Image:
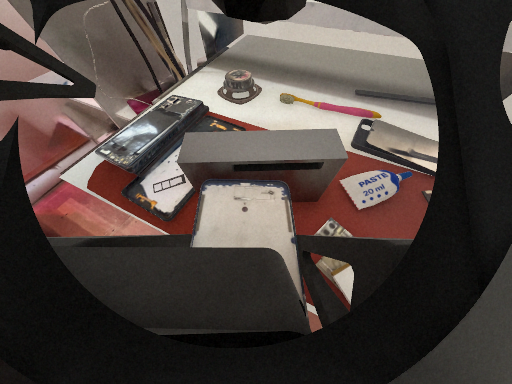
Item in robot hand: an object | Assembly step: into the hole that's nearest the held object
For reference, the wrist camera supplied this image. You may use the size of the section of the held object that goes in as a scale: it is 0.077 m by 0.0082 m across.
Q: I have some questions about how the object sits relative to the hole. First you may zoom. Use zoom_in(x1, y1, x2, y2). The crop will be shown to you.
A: zoom_in(140, 100, 370, 330)
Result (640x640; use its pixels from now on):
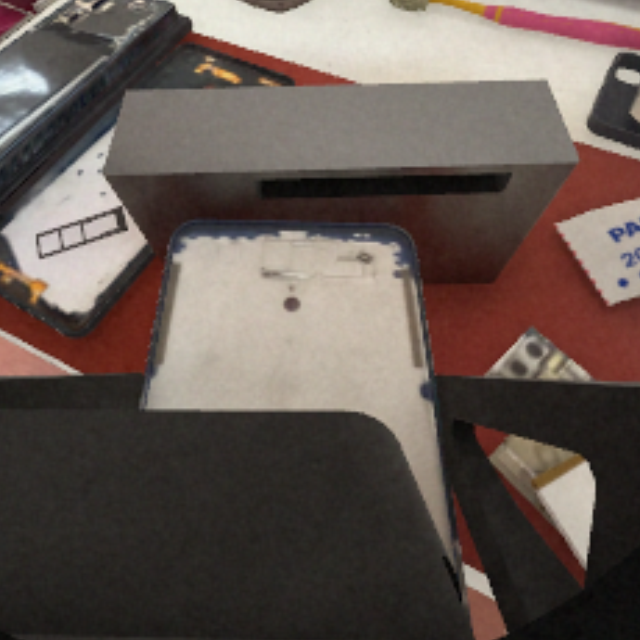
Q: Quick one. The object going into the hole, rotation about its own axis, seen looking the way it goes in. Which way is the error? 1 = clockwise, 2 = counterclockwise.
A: 1
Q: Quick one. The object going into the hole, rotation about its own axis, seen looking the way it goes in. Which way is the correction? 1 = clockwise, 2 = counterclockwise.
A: 2
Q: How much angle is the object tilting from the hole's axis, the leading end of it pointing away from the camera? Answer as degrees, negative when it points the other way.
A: 1
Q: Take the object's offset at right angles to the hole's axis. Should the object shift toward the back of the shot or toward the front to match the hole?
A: Toward the front
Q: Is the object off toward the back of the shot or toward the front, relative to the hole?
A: Toward the back
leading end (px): (294, 227)
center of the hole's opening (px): (381, 186)
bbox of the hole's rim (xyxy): [253, 172, 513, 199]
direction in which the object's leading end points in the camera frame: [-0.02, -0.86, 0.51]
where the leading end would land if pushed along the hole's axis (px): (295, 211)
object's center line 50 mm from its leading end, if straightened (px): (293, 380)
